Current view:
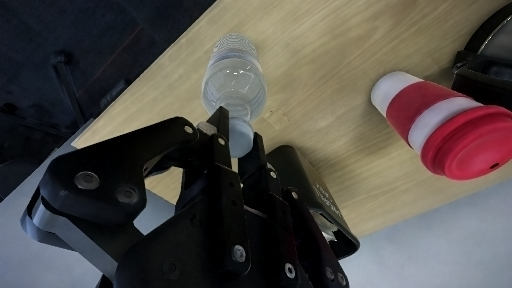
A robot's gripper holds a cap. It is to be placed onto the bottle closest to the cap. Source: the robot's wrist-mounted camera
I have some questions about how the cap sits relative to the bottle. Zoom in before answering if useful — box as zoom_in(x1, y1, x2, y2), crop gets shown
zoom_in(180, 70, 280, 170)
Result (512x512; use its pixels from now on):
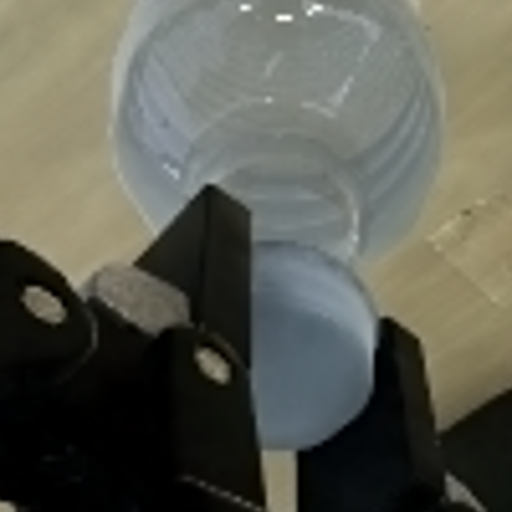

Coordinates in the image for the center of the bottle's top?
(277, 233)

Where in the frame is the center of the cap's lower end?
(276, 326)

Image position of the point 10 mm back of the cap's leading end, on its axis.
(273, 372)

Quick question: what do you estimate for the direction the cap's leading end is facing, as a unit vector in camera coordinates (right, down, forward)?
[-0.03, -0.65, 0.76]

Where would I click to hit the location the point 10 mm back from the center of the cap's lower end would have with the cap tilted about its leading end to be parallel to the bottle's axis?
(275, 368)

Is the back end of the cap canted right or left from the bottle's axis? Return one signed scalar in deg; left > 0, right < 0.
2

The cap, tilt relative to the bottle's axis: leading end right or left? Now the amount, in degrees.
2 degrees right
